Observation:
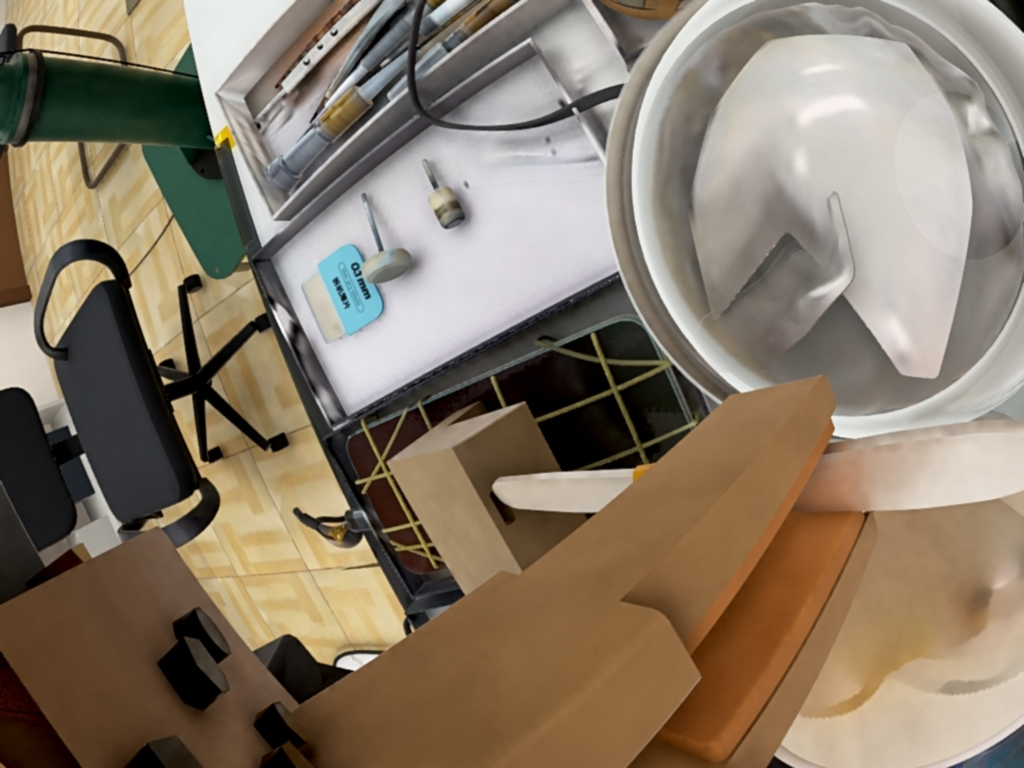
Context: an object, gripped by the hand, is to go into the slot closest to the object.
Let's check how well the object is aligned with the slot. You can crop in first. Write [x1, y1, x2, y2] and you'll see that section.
[430, 390, 600, 560]
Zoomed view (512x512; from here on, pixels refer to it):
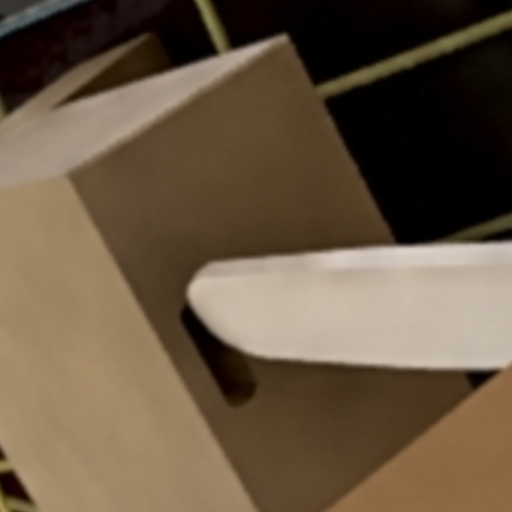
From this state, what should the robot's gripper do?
Tilt the object's tail end 3° away from the viewer, pivoting on its leading end. Turn it 9° clockwise, as seen from its tail end. Shift the object 4 mm toward the bottom of the picture and 5 mm away from the viewer. Then push it straight in.
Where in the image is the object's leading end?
[208, 309]
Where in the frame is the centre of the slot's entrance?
[219, 351]
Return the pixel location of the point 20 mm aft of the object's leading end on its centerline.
[342, 306]
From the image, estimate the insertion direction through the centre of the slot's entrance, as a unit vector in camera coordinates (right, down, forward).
[-0.52, 0.20, 0.83]
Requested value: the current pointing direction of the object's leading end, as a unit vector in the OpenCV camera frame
[-0.47, 0.19, 0.86]
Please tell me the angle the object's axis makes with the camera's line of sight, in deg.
27
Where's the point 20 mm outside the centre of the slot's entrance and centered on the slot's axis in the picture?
[357, 350]
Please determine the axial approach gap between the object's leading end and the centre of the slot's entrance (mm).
7
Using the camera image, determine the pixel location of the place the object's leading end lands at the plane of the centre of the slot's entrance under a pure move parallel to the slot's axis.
[166, 310]
